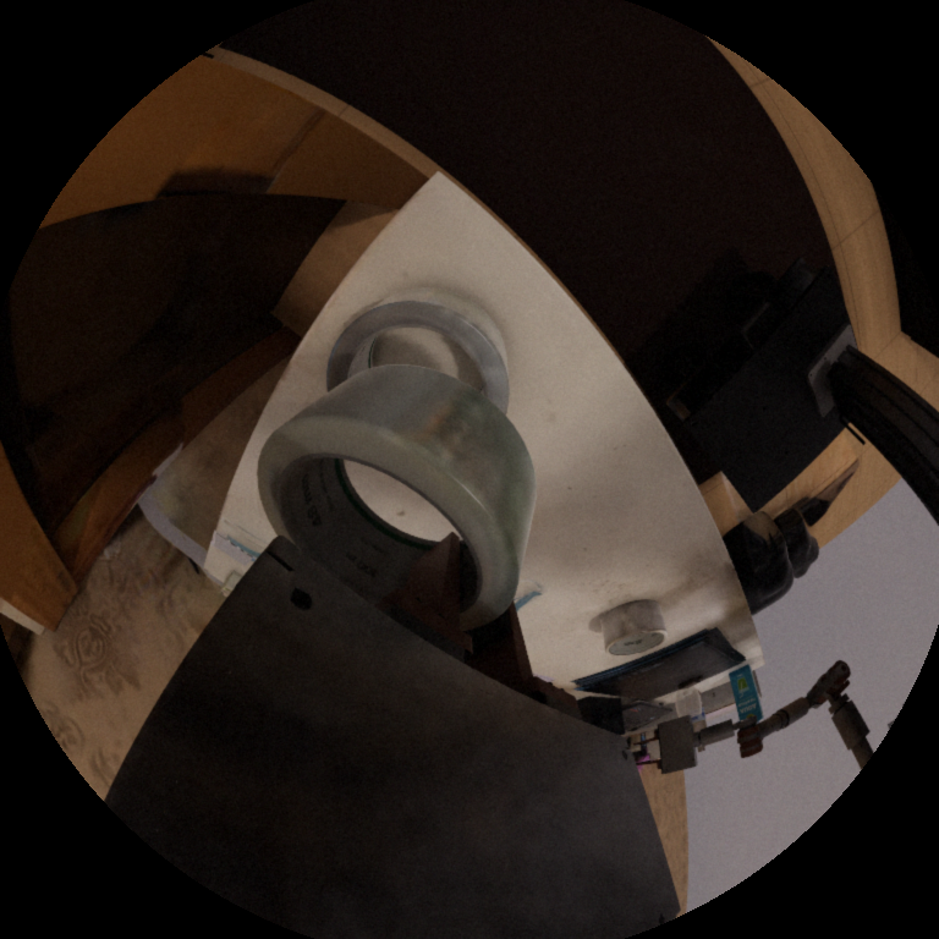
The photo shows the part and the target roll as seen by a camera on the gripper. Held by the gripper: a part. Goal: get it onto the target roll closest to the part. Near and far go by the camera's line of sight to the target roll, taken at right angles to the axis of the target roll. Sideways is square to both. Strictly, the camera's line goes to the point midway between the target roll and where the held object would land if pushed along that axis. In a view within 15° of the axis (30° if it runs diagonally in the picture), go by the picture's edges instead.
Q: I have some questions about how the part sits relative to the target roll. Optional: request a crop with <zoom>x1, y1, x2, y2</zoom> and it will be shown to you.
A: <zoom>190, 170, 580, 560</zoom>
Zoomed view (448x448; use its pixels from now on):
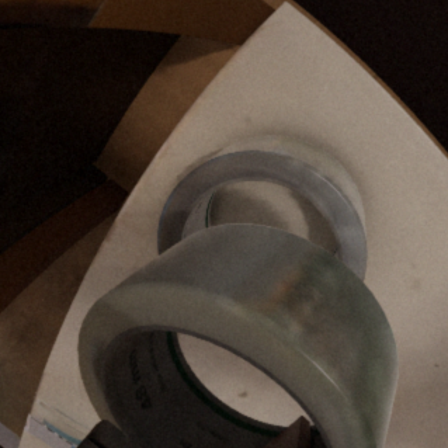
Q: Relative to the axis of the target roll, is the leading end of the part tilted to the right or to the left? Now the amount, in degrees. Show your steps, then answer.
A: Leading end at (261, 354)
30 mm back along its center line: (228, 405)
If it were straight, that would be at (246, 411)
The difference has a component of 18.9 px to the left
At about 2.94 px/mm, that's 18.9 / 2.94 = 6.4 mm
Its tail end leans asin(6.4 / 30) = 12° that way, so its leading end points to the right
Final answer: right, 12°
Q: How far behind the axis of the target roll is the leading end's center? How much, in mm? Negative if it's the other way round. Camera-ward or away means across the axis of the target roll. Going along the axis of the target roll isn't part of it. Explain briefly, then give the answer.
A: Leading end at (261, 354), target roll at (256, 259)
Gap along the axis ≈ 48.7 mm
Pushed straight on, it lands at (280, 290)
Its miss has a component of 20.4 px away from the viewer
Scale that way ≈ 1.78 px/mm
Offset = 20.4 / 1.78 = 11.5 mm
Final answer: 11.5
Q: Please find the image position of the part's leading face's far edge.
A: (233, 427)
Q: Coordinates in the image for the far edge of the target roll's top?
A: (230, 338)
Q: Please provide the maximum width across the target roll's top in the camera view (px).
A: 214 px
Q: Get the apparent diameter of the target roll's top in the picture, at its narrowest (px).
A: 190 px
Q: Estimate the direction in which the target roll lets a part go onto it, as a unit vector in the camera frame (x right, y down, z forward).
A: [0.07, -0.63, 0.78]
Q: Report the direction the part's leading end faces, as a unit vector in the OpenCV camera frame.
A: [0.27, -0.56, 0.78]
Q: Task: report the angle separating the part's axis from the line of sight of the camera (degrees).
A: 44°
